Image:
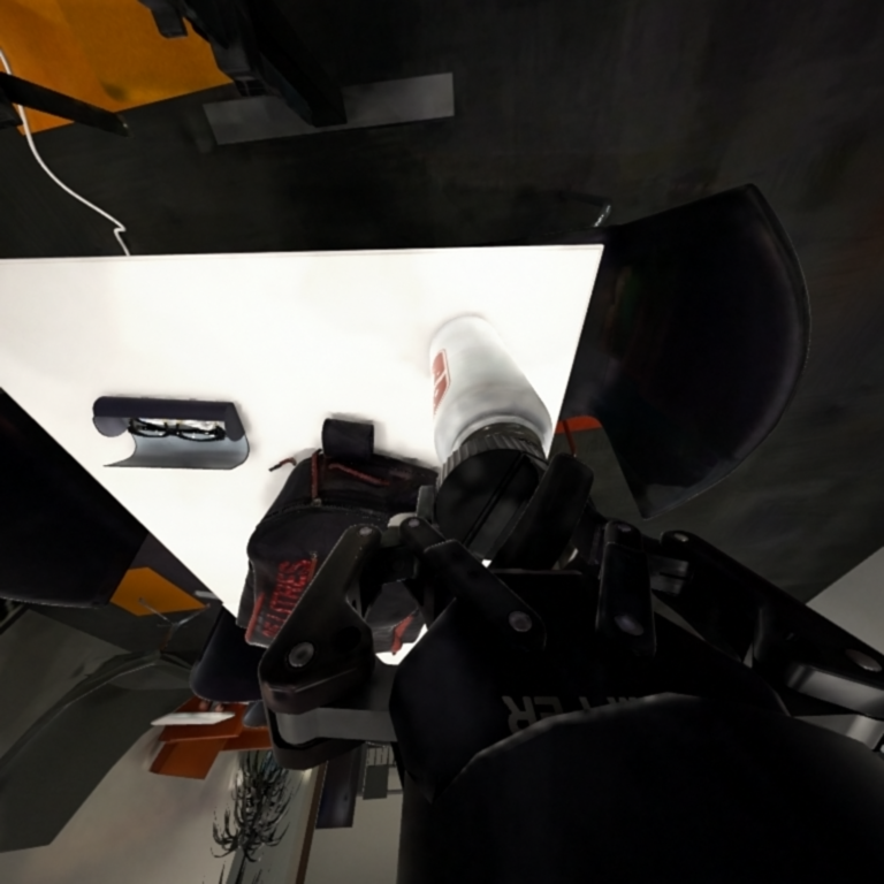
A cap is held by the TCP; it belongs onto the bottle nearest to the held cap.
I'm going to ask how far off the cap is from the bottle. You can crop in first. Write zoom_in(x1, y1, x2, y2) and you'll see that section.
zoom_in(320, 390, 630, 700)
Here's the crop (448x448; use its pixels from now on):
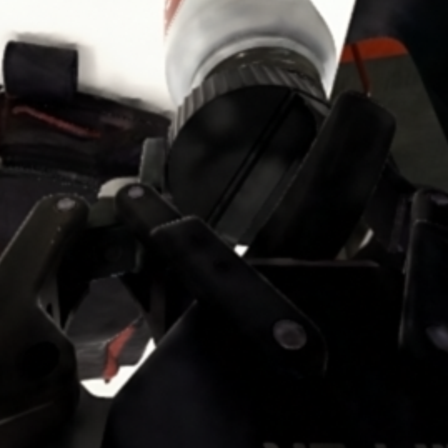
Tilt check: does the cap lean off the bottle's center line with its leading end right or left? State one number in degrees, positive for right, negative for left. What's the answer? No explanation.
-3
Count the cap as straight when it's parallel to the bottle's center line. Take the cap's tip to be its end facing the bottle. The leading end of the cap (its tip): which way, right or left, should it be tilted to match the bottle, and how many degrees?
Right, 3°
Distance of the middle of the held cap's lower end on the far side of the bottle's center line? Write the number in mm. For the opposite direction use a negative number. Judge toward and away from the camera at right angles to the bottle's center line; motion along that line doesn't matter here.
-8.3
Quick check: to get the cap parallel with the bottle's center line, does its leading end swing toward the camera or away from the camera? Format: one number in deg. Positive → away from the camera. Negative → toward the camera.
-17
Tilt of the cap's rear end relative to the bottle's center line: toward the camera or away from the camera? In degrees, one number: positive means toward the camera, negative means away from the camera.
+17
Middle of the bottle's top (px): (265, 118)
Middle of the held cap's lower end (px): (250, 141)
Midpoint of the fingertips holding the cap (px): (251, 153)
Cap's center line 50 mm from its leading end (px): (278, 222)
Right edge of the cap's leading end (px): (331, 118)
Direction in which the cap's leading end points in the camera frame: [0.00, -0.34, 0.94]
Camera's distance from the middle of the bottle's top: 19.7 cm
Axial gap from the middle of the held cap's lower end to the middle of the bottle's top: 19.3 mm
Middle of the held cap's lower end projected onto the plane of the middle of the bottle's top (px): (242, 110)
